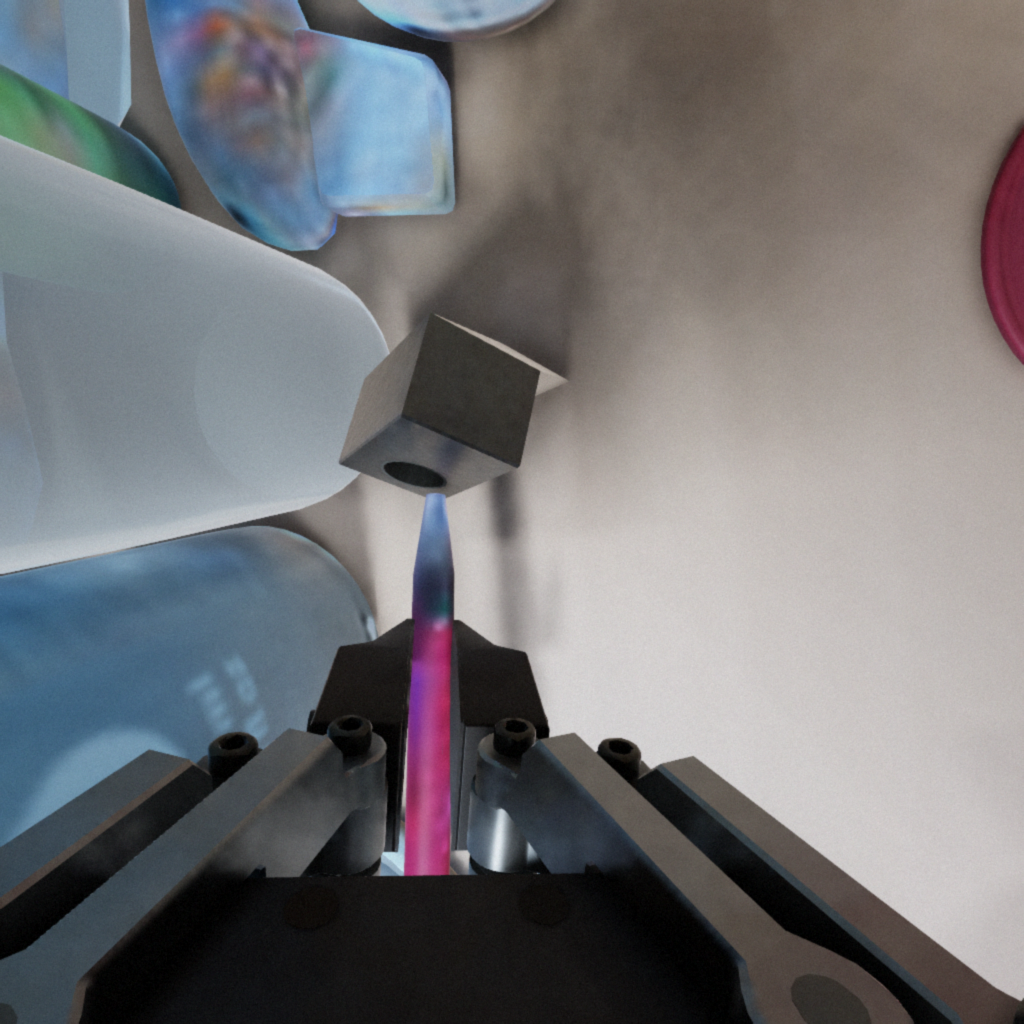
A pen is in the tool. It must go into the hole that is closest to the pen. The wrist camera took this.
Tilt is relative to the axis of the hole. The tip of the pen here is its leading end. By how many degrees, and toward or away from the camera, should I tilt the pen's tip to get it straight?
10 degrees, away from the camera.

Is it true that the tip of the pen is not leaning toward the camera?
No

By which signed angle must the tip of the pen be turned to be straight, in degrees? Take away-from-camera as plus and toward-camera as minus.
+10°

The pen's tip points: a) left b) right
a

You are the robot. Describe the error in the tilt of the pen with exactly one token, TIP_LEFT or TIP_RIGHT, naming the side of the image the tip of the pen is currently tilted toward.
TIP_LEFT

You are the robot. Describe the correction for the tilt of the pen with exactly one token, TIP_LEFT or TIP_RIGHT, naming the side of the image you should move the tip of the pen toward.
TIP_RIGHT

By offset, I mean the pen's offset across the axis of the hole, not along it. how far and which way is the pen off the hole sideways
6.1 mm right

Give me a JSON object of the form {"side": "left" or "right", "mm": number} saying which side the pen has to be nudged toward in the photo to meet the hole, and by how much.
{"side": "left", "mm": 6.1}

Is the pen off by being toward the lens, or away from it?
Toward the lens, 1.6 mm.

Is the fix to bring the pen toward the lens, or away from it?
Away from the lens, 1.6 mm.
